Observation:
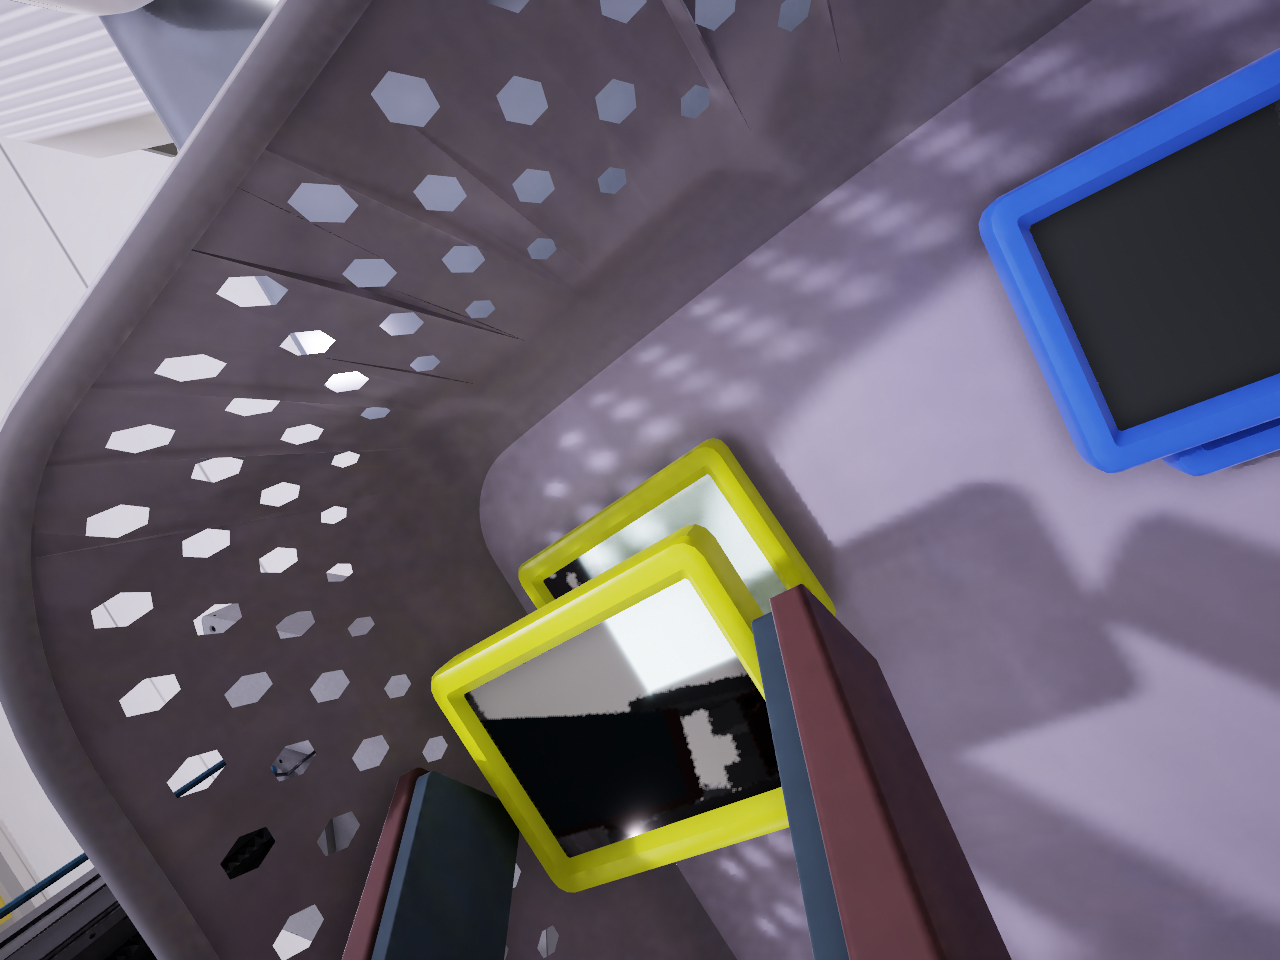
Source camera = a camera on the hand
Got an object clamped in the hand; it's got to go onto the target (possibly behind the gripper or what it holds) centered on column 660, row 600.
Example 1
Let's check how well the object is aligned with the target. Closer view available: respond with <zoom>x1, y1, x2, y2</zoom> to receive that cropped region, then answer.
<zoom>370, 320, 1010, 960</zoom>
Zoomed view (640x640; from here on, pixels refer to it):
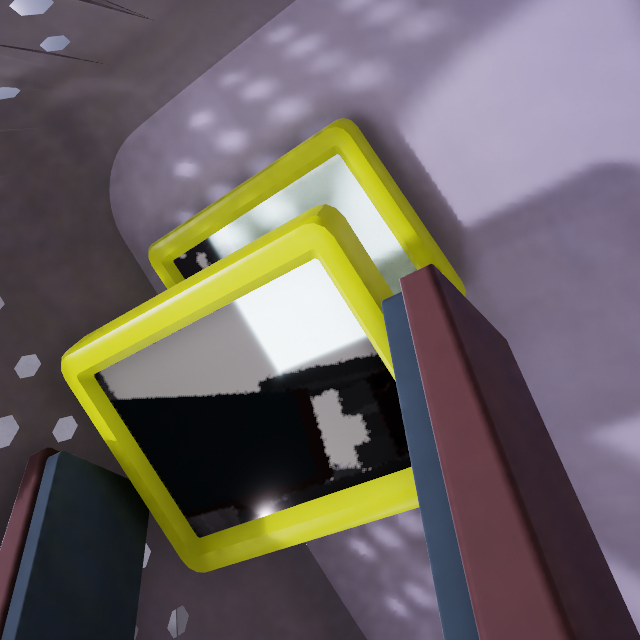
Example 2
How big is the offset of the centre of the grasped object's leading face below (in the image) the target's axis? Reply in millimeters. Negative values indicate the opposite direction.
5
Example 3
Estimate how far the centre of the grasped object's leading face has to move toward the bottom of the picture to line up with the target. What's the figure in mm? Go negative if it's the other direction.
-5
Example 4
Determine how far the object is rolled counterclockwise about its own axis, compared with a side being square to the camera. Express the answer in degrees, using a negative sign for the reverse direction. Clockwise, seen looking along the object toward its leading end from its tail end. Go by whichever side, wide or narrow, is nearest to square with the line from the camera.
-29
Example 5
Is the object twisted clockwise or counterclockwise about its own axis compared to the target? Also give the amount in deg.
clockwise, 2°
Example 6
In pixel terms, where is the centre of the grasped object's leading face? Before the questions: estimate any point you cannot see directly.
[264, 389]
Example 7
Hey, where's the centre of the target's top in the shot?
[290, 280]
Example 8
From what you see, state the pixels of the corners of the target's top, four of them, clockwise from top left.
[138, 253], [339, 118], [471, 311], [249, 416]
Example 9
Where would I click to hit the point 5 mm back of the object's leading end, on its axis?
[253, 409]
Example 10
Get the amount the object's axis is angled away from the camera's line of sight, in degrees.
39°
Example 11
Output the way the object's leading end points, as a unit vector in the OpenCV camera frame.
[0.32, -0.22, 0.92]
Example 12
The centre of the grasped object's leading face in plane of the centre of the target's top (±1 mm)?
no
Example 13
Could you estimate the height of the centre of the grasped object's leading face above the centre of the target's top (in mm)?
28 mm
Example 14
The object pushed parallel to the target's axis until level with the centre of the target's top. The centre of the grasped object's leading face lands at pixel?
[313, 309]
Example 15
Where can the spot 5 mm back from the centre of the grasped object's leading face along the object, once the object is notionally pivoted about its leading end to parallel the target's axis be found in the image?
[253, 408]
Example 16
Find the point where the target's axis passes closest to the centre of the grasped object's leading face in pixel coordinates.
[236, 352]
